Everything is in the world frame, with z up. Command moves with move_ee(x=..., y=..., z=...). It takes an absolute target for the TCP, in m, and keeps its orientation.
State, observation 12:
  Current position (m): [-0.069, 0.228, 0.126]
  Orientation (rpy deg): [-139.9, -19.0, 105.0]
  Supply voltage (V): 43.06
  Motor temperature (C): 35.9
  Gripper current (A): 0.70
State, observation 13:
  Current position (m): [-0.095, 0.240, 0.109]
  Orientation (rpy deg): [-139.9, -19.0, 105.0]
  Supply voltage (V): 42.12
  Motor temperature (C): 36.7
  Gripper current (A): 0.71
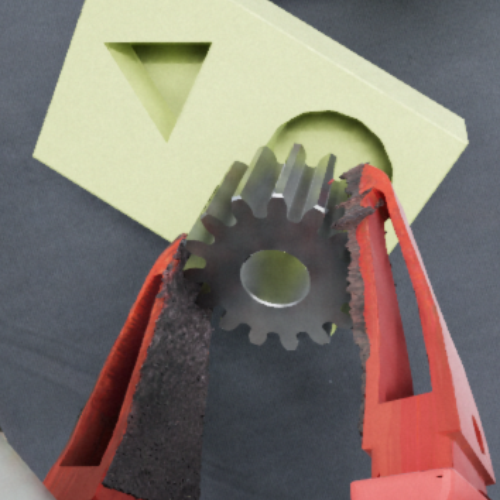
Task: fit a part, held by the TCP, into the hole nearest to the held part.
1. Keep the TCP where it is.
move_ee(x=-0.095, y=0.240, z=0.109)
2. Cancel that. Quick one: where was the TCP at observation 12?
[-0.069, 0.228, 0.126]
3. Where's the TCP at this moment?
[-0.095, 0.240, 0.109]
